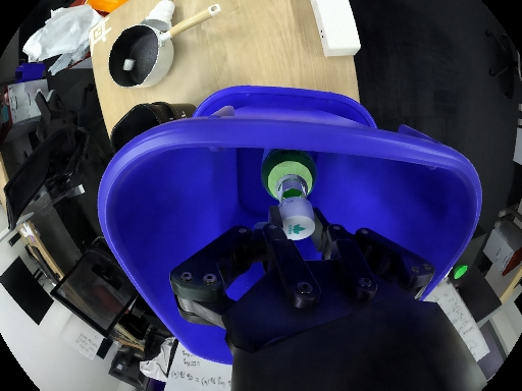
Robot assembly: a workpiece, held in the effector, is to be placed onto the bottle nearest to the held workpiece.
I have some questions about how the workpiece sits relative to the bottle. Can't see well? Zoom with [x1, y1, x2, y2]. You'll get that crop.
[240, 150, 350, 260]
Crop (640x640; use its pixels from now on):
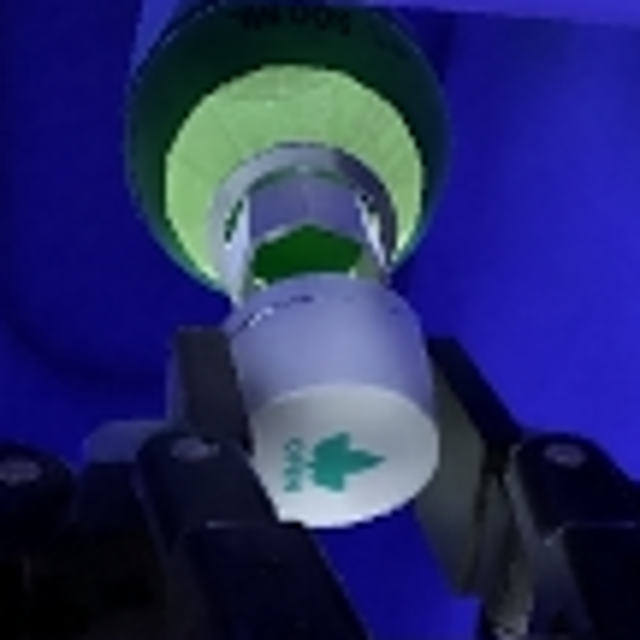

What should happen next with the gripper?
Tilt the workpiece's tail end 15° toward the viewer, pivoting on its leading end. Shift the workpiece 2.3 mm toward the viewer. Then push it straight on.
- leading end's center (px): (318, 349)
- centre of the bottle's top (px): (310, 289)
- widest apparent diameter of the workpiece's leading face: 207 px
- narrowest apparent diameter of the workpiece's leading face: 144 px
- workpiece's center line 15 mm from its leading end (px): (328, 430)
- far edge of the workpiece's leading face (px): (327, 416)
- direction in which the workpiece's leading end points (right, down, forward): [0.02, -0.67, 0.74]
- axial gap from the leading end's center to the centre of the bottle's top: 13.6 mm
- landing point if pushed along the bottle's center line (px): (312, 302)
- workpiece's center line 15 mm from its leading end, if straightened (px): (326, 408)
